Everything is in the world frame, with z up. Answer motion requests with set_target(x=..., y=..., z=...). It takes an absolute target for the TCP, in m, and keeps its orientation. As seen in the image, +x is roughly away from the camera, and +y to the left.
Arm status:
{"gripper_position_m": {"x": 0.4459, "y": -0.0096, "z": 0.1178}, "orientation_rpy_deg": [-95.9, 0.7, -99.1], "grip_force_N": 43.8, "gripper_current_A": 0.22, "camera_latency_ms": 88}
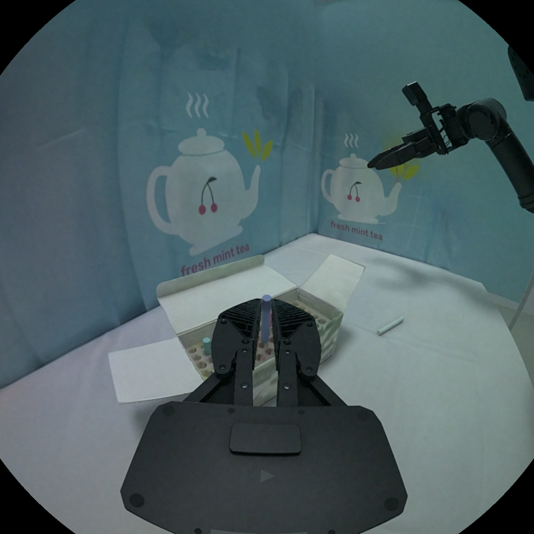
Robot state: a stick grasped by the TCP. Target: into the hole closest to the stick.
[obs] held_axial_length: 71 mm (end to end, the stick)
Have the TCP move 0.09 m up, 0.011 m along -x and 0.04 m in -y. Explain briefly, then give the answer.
Now at {"x": 0.4459, "y": -0.0096, "z": 0.1178}
Move by {"x": -0.0110, "y": -0.0400, "z": 0.0900}
x: 0.4459 - 0.0110 = 0.4349
y: -0.0096 - 0.0400 = -0.0496
z: 0.1178 + 0.0900 = 0.2078
Answer: set_target(x=0.4349, y=-0.0496, z=0.2078)
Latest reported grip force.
43.8 N
